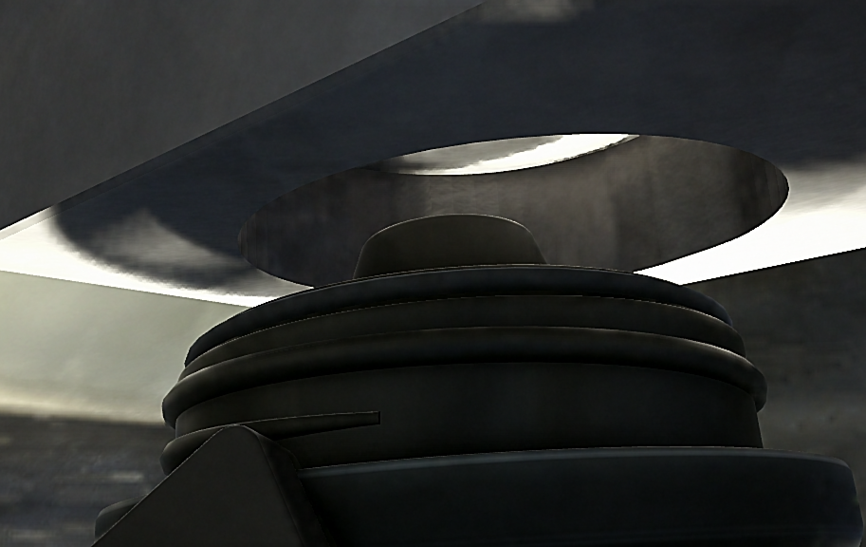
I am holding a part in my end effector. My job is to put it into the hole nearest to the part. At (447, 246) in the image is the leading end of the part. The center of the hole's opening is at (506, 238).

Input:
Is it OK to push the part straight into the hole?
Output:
Not yet. Swing the part's back end 6 degrees away from the viewer, pivoting on its leading end. Shift the part 8.6 mm to the right and 6.3 mm away from the viewer. Then push it straight in.
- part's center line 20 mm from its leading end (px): (458, 386)
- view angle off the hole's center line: 75 degrees
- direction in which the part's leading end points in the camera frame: [-0.06, -0.94, 0.33]
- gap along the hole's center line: 2.2 mm
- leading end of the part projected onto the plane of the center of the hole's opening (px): (446, 231)
